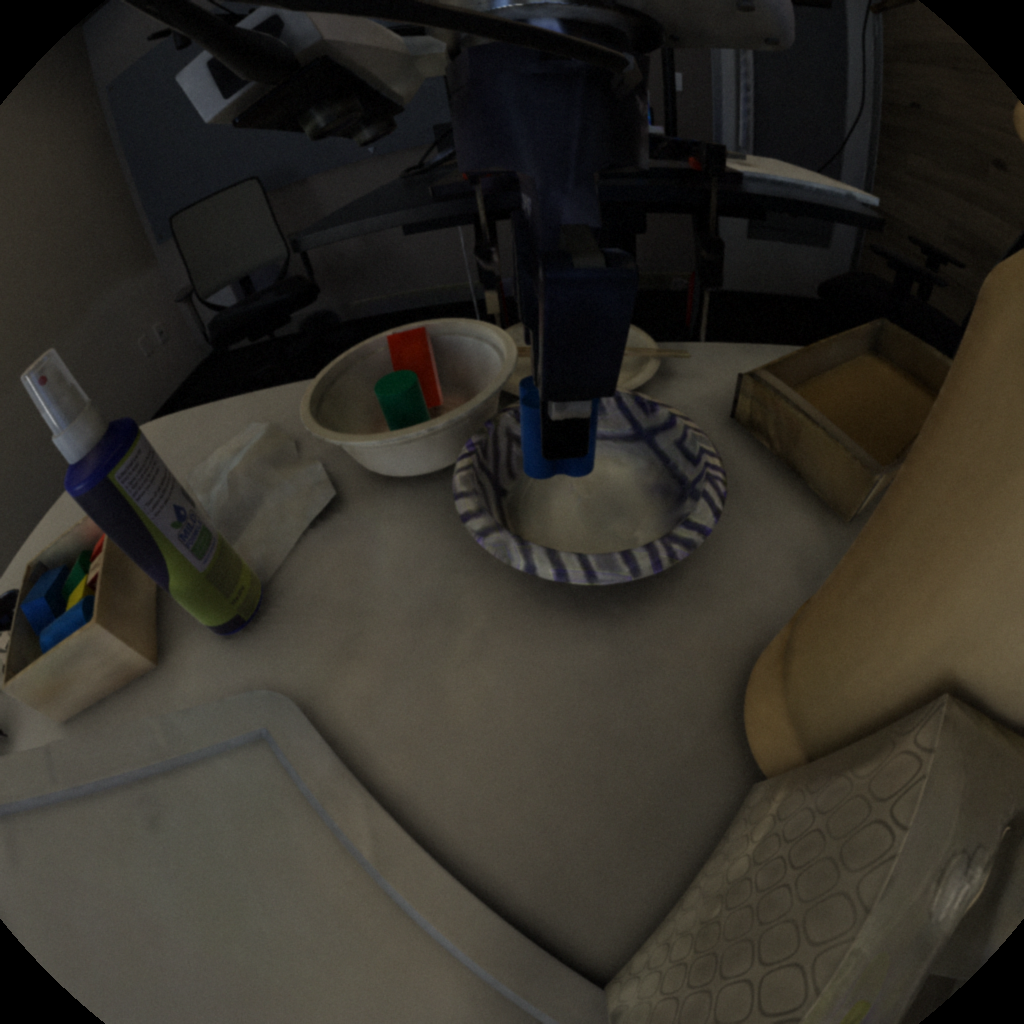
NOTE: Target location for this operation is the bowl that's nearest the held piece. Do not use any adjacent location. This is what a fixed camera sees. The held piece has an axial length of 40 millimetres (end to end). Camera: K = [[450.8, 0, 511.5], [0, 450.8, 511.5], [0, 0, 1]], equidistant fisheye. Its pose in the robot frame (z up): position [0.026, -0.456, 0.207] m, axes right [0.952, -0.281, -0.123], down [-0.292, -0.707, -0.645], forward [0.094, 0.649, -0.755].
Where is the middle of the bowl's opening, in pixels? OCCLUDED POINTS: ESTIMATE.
[589, 456]
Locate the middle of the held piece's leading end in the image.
[556, 457]
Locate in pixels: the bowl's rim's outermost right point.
[703, 454]
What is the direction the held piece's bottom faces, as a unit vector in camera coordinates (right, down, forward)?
[0.05, 0.73, 0.68]
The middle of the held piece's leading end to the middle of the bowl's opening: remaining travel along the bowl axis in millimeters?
5.3 mm
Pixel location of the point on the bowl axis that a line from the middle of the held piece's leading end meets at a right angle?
[589, 449]
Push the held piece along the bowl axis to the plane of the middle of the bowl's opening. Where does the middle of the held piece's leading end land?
[557, 464]
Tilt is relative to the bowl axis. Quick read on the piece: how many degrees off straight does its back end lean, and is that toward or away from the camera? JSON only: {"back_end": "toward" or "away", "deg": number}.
{"back_end": "away", "deg": 6.8}
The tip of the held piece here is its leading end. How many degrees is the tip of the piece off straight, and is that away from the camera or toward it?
6.8°, toward the camera
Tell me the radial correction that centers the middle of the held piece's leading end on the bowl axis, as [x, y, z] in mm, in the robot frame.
[18.3, -1.5, 0.0]
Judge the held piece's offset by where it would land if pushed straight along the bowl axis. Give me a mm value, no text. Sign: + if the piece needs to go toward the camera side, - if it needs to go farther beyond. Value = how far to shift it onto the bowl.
-5.0
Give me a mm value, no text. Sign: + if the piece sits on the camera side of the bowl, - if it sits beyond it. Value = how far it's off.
5.0
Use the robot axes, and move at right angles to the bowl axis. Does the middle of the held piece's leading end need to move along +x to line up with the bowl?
Yes
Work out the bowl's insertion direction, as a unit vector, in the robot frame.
[0.00, 0.00, -1.00]
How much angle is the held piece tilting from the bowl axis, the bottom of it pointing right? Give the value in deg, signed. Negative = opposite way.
-3.8
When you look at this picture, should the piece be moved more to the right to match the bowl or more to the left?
right
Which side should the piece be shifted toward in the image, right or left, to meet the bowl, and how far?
Right, 17.7 mm
